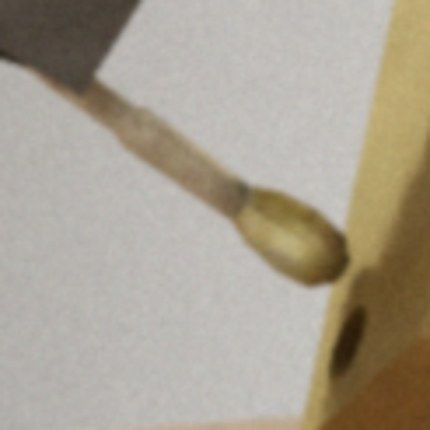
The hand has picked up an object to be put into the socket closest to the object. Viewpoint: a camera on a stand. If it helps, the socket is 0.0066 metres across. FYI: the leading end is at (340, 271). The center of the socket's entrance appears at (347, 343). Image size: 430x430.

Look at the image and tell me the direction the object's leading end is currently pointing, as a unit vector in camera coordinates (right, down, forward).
[0.76, 0.55, 0.35]
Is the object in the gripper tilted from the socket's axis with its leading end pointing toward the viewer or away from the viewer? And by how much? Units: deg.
Away, 6°
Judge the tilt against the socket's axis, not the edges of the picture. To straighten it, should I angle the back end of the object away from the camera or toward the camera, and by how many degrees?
Away from the camera, 6 degrees
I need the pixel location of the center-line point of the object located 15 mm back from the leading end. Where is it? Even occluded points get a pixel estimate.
(198, 170)
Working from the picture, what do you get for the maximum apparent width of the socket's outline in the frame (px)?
82 px
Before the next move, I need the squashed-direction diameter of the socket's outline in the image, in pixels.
23 px
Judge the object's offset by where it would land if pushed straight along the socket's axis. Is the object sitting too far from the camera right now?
Yes
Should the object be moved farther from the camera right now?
No
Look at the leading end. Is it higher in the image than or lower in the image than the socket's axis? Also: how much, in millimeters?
Higher, 5.1 mm
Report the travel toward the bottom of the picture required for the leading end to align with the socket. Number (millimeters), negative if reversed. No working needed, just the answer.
5.1
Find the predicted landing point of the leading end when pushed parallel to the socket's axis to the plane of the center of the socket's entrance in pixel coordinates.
(356, 278)
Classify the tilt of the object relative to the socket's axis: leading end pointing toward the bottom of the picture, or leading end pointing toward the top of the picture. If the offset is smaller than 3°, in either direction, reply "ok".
Down
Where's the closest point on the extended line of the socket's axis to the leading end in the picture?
(331, 337)
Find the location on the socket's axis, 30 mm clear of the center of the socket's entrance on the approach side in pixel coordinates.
(8, 209)
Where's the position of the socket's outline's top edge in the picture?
(362, 304)
